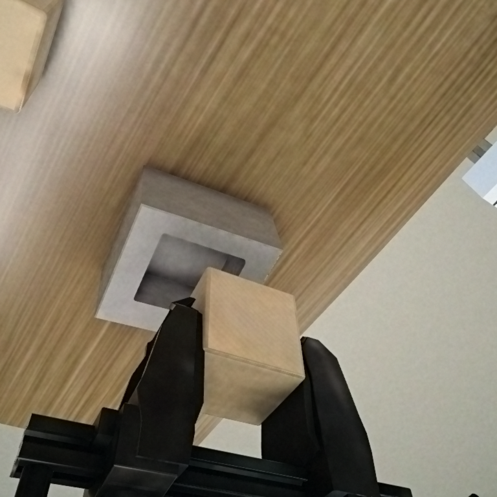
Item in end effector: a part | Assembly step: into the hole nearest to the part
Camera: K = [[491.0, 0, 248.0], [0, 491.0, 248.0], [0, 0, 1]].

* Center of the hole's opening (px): [189, 280]
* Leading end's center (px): [233, 310]
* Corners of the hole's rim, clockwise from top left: [162, 232], [248, 259], [213, 320], [132, 300]
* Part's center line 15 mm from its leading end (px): [234, 347]
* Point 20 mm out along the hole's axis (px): [192, 318]
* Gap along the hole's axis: 22.6 mm
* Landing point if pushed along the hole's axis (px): [226, 267]

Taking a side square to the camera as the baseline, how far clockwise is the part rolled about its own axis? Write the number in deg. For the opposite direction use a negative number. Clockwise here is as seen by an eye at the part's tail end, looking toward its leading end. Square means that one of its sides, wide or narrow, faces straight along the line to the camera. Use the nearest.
+25

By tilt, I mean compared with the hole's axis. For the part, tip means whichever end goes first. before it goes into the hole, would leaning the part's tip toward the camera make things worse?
yes

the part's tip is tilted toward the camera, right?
yes

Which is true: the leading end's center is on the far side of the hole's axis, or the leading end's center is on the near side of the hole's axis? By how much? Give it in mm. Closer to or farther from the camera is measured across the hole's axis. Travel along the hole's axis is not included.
3.6 mm to the near side

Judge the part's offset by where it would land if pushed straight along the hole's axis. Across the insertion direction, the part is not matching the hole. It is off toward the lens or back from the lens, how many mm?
Toward the lens, 3.6 mm.
